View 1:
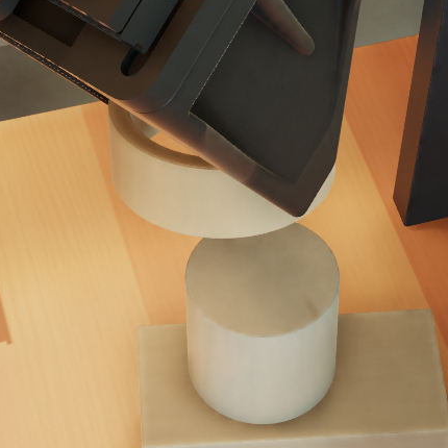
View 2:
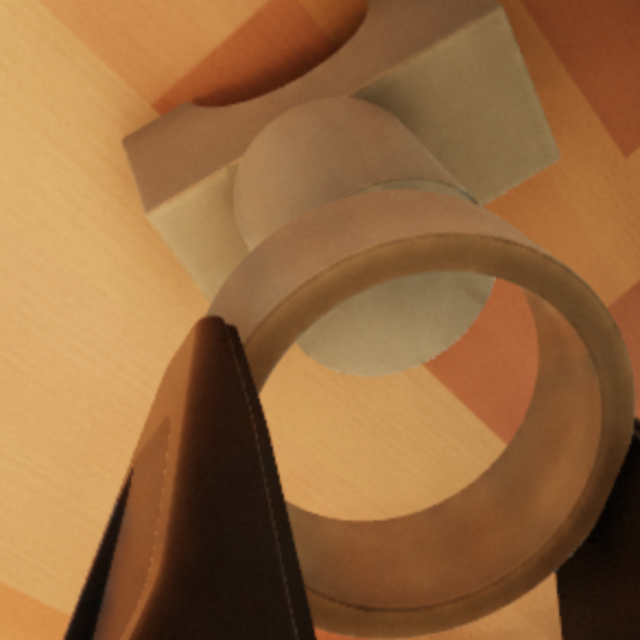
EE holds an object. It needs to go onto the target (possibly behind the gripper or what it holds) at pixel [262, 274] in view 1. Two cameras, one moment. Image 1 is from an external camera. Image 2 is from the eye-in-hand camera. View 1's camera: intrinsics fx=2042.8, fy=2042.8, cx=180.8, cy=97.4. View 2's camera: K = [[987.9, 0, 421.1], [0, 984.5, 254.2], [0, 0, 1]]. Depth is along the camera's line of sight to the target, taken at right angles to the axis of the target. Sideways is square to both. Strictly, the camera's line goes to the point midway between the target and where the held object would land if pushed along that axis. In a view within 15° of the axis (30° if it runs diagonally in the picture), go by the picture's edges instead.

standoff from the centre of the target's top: 22.3 mm
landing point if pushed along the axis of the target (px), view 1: [224, 248]
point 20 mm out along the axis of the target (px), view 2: [457, 373]
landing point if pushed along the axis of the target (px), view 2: [325, 272]
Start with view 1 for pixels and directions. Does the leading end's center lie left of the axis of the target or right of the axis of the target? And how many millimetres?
left, 7.0 mm
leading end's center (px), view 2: [388, 378]
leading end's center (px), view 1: [223, 169]
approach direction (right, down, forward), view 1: [0.03, 0.68, 0.73]
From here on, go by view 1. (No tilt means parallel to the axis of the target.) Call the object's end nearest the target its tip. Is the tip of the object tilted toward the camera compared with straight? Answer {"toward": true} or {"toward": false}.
{"toward": true}
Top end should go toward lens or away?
toward
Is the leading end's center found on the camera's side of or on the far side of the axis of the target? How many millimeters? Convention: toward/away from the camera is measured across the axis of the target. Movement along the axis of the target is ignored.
far side, 6.3 mm
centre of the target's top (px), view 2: [395, 282]
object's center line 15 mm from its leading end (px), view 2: [432, 449]
